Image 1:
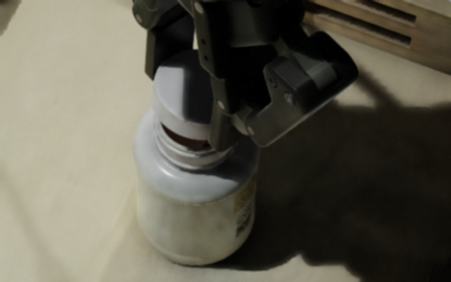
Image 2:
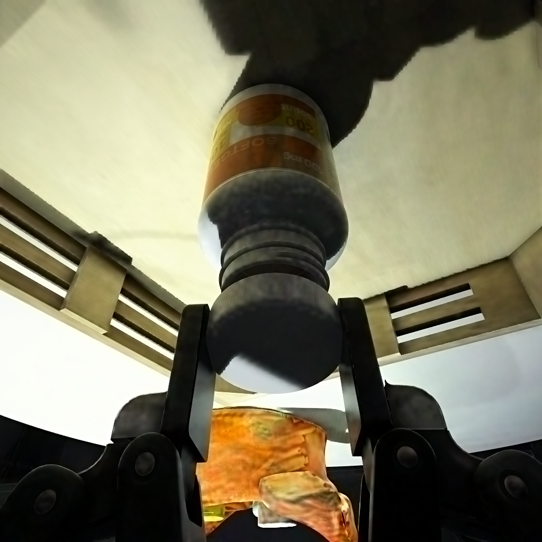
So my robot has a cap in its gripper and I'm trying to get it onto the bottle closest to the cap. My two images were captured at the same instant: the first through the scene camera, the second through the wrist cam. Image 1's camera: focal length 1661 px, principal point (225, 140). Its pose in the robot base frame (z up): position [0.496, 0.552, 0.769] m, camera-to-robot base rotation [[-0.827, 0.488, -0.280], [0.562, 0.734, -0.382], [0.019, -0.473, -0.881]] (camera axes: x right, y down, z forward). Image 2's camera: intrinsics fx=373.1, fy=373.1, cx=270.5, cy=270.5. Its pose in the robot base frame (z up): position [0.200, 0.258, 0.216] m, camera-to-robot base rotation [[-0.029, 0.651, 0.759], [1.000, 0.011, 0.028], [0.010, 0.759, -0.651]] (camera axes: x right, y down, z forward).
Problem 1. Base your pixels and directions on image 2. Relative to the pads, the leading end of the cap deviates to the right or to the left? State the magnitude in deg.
Left, 0.2°

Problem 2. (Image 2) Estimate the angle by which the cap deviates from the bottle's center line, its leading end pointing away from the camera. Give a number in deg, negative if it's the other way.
+13.2

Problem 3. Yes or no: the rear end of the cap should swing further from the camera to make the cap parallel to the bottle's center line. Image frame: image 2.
Yes
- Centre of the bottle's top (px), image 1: (196, 115)
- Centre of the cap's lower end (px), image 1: (197, 101)
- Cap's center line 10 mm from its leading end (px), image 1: (201, 87)
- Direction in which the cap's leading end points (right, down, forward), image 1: [-0.20, 0.58, 0.79]
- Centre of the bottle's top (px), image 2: (274, 295)
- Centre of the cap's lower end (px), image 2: (274, 324)
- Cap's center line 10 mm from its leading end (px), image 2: (274, 349)
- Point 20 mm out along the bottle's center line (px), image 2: (275, 349)
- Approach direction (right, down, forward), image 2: [-0.01, -0.76, 0.65]
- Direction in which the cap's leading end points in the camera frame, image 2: [-0.01, -0.59, 0.81]
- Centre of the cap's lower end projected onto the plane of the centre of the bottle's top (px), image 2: (273, 295)
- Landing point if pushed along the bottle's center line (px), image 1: (197, 114)
